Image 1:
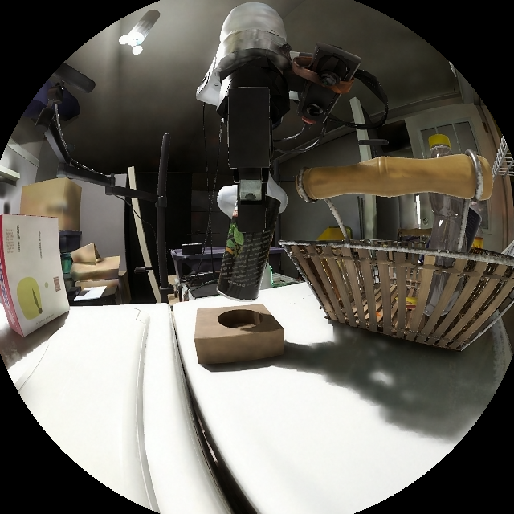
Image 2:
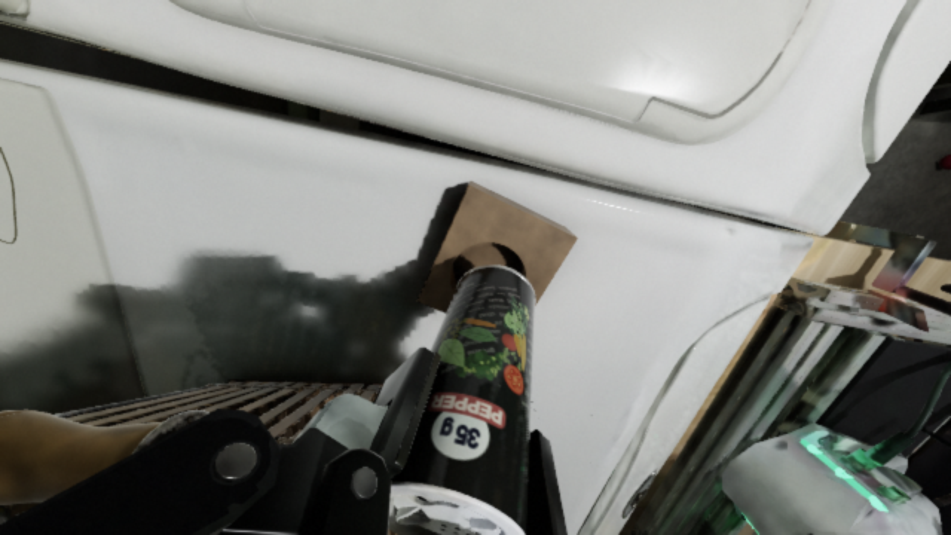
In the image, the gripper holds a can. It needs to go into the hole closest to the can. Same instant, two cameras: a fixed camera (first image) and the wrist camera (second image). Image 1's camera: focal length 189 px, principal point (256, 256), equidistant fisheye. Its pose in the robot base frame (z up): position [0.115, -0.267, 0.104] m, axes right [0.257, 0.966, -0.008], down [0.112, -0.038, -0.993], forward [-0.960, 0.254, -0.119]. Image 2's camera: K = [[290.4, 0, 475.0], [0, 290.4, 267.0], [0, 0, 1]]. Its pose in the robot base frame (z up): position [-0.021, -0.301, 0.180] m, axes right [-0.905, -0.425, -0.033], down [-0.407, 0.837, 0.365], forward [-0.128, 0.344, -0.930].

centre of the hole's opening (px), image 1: (240, 318)
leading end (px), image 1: (237, 293)
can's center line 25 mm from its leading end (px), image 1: (242, 268)
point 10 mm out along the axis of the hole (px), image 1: (239, 308)
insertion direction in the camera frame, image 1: [0.01, 0.99, 0.12]
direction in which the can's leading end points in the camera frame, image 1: [-0.23, 0.96, 0.12]
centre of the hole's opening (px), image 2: (487, 278)
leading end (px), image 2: (495, 298)
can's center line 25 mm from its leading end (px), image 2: (487, 333)
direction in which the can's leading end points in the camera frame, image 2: [0.19, -0.52, 0.83]
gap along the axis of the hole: 24.6 mm
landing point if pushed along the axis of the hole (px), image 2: (493, 278)
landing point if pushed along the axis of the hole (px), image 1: (238, 316)
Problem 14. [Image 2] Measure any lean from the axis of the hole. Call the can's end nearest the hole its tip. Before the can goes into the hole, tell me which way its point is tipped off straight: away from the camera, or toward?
Toward
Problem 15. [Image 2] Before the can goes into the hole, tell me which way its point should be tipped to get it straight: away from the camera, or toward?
Away
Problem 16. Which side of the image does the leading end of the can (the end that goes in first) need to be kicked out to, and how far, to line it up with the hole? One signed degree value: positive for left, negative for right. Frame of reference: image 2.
10°
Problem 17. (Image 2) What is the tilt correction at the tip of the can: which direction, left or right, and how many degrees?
Left, 10°
